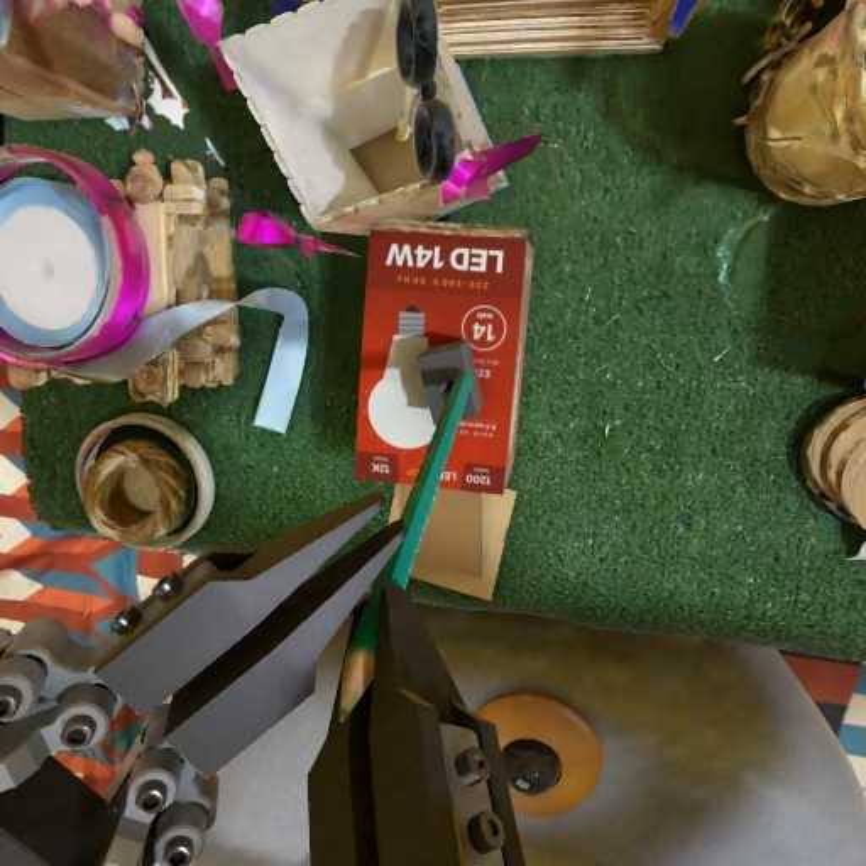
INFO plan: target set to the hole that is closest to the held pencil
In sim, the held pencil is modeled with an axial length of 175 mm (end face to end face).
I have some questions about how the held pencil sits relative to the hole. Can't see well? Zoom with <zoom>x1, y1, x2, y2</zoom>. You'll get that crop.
<zoom>390, 310, 560, 480</zoom>
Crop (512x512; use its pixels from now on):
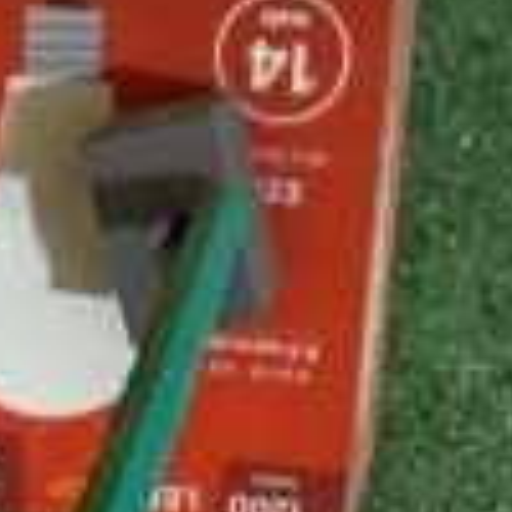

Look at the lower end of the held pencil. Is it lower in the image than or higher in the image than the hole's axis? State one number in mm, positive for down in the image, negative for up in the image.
-6.8

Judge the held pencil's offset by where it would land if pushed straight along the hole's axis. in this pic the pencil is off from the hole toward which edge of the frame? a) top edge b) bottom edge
a

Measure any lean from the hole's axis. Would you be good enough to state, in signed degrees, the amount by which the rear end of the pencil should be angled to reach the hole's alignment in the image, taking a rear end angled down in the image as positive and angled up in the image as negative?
-10°

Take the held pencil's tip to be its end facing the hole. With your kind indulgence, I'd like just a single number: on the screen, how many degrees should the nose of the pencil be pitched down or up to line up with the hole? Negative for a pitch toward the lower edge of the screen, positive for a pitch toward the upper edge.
-10°

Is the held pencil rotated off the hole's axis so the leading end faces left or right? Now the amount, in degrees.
0°

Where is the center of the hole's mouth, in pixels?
(180, 248)

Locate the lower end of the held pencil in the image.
(221, 211)

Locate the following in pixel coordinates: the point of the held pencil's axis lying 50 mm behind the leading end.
(166, 363)

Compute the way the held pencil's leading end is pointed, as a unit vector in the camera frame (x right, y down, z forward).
[0.17, -0.42, 0.89]

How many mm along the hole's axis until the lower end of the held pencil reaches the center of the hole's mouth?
Unclear when looking along the axis: about 0 to 12 mm. A look from the side would help.

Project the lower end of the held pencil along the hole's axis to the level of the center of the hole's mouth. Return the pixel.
(228, 202)

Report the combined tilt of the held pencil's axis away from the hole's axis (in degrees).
10°

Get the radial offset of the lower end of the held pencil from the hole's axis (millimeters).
9.6 mm
